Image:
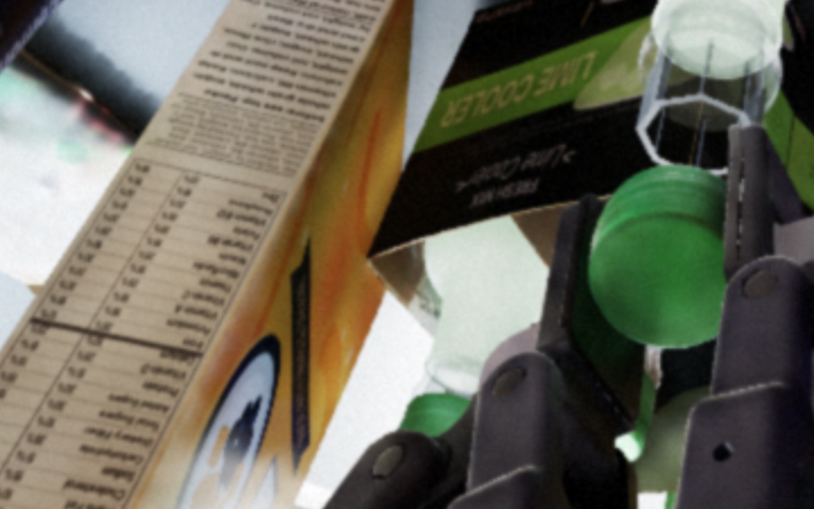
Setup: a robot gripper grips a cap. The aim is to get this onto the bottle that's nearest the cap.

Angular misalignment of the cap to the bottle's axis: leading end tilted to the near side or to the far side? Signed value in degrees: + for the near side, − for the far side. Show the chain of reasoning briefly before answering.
If it were straight, the cap would be seen about 53° from end-on
It's seen about 26° from end-on
Its rear end leans 53 - 26 = 27° to the near side, so its leading end points to the far side
Answer: -27
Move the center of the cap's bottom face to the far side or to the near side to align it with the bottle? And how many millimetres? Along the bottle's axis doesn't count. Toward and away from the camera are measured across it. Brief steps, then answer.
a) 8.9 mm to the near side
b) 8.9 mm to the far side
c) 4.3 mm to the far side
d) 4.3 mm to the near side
Leading end at (678, 231), bottle at (697, 137)
Gap along the axis ≈ 13.6 mm
Pushed straight on, it lands at (689, 170)
Its miss has a component of 33.8 px to the far side
Scale that way ≈ 3.81 px/mm
Offset = 33.8 / 3.81 = 8.9 mm
Answer: a
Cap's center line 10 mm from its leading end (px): (672, 258)
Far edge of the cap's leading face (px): (665, 298)
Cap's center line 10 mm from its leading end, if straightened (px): (669, 280)
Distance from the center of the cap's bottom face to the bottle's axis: 8.9 mm
